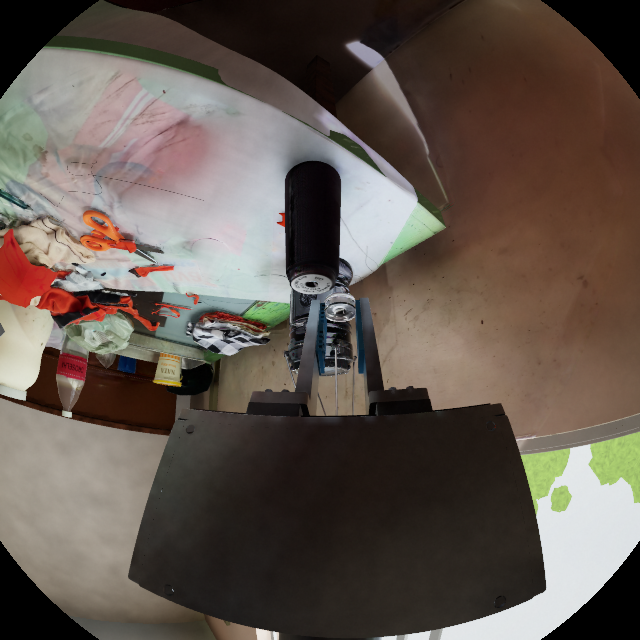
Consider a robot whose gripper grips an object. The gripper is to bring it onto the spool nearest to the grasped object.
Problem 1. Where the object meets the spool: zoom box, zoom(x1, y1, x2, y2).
zoom(250, 220, 390, 360)
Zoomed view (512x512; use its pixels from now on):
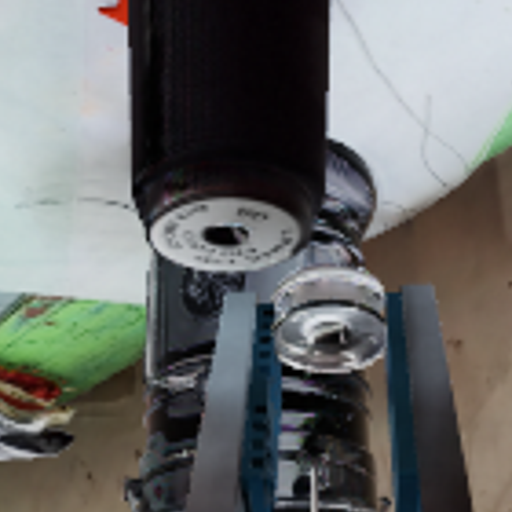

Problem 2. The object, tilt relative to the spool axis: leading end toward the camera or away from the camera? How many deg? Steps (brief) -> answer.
If it were straight, the object would be seen about 65° from end-on
It's seen about 53° from end-on
Its rear end leans 65 - 53 = 12° toward the camera, so its leading end points away from the camera
So: Away, 12 degrees

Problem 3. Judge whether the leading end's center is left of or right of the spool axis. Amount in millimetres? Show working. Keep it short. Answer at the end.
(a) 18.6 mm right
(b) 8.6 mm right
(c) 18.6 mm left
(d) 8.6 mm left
Leading end at (328, 297), spool at (228, 235)
Gap along the axis ≈ 11.9 mm
Pushed straight on, it lands at (326, 241)
Its miss has a component of 97.8 px right
Scale that way ≈ 5.26 px/mm
Offset = 97.8 / 5.26 = 18.6 mm
So: a

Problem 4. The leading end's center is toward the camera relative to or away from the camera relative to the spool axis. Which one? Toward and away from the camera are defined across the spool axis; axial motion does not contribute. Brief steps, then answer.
Leading end at (328, 297), spool at (228, 235)
Gap along the axis ≈ 11.9 mm
Pushed straight on, it lands at (326, 241)
Its miss has a component of 8.0 px away from the camera
Scale that way ≈ 2.51 px/mm
Offset = 8.0 / 2.51 = 3.2 mm
So: Away
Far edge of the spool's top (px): (232, 272)
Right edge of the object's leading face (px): (385, 298)
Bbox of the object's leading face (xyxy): [272, 262, 385, 330]
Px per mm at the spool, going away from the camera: 2.6
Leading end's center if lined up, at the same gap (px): (228, 292)
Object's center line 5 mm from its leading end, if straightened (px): (329, 322)
